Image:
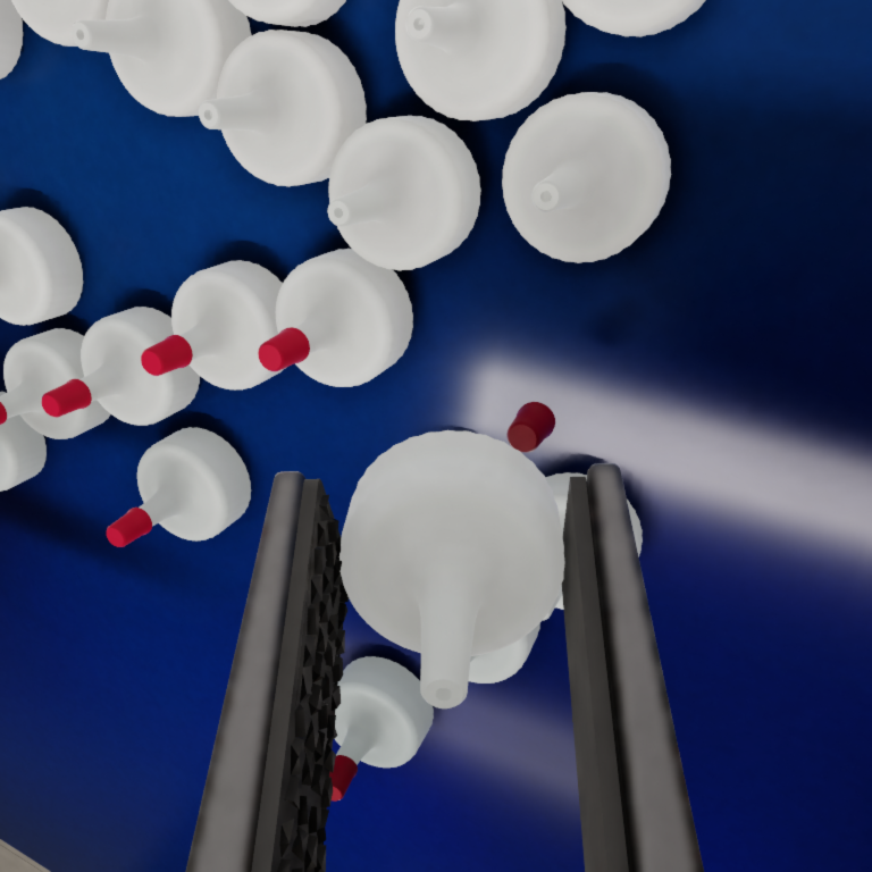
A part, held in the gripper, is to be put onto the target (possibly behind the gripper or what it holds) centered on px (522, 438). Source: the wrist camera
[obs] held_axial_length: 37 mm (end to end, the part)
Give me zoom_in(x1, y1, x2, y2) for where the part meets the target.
zoom_in(200, 340, 580, 720)
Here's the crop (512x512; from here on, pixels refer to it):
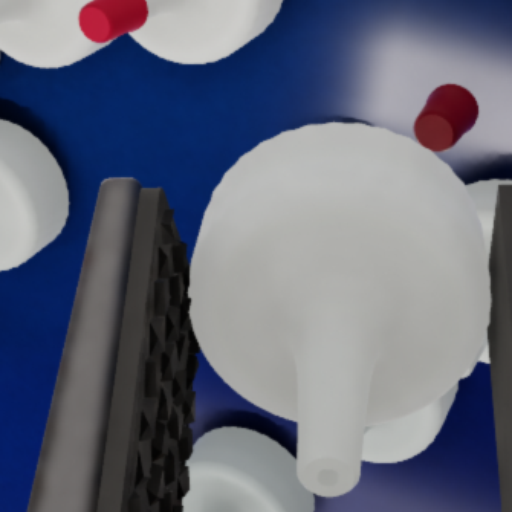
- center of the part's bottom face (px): [341, 247]
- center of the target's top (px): [433, 132]
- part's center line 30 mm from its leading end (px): [331, 419]
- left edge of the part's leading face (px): [201, 245]
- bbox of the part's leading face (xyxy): [202, 120, 482, 360]
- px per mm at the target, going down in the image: 6.2
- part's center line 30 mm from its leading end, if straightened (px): [225, 396]
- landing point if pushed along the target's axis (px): [431, 131]
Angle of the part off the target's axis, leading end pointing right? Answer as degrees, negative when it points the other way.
-20
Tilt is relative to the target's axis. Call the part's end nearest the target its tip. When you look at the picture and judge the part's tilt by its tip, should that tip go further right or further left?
The tip should go further right.
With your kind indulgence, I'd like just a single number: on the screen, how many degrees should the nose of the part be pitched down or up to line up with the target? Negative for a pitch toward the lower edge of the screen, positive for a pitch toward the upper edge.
-2°
